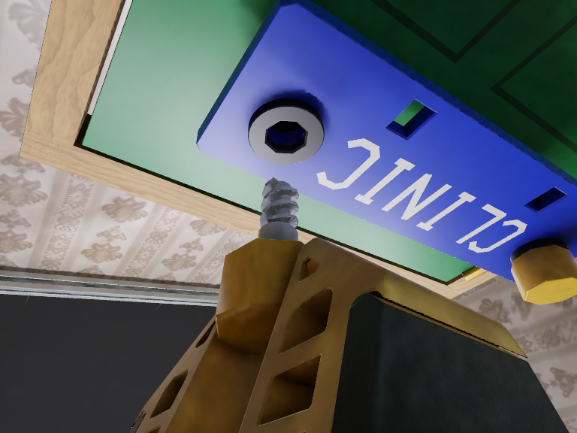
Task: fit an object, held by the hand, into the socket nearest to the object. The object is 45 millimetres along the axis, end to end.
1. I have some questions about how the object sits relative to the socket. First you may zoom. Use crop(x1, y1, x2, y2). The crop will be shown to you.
crop(180, 100, 400, 320)
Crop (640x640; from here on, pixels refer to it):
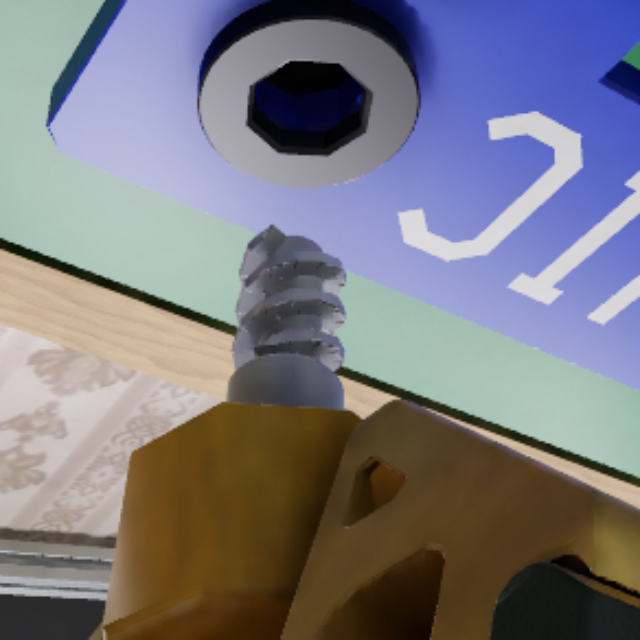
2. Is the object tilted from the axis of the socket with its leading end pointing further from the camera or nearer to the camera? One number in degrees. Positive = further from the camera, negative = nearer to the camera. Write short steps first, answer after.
Leading end at (294, 255)
30 mm back along its center line: (278, 509)
If it were straight, that would be at (303, 521)
The difference has a component of 11.7 px nearer to the camera
At about 6.14 px/mm, that's 11.7 / 6.14 = 1.9 mm
Its back end leans asin(1.9 / 30) = 4° that way, so its leading end points further from the camera
Final answer: +4
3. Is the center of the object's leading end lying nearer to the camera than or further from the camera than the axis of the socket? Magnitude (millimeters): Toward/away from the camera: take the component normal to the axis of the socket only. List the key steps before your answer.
Leading end at (294, 255), socket at (309, 109)
Gap along the axis ≈ 19.6 mm
Pushed straight in, it lands at (289, 122)
Its miss has a component of 12.3 px further from the camera
Scale that way ≈ 7.08 px/mm
Offset = 12.3 / 7.08 = 1.7 mm
Final answer: Further, 1.7 mm
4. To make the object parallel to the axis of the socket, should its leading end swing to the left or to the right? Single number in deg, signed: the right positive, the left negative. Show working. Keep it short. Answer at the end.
Leading end at (294, 255)
30 mm back along its center line: (278, 509)
If it were straight, that would be at (303, 521)
The difference has a component of 23.6 px to the left
At about 12.13 px/mm, that's 23.6 / 12.13 = 1.9 mm
Its back end leans asin(1.9 / 30) = 4° that way, so its leading end points to the right
Final answer: -4
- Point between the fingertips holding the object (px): (312, 510)
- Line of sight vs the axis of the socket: 41 deg
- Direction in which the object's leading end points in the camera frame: [0.03, -0.74, 0.67]
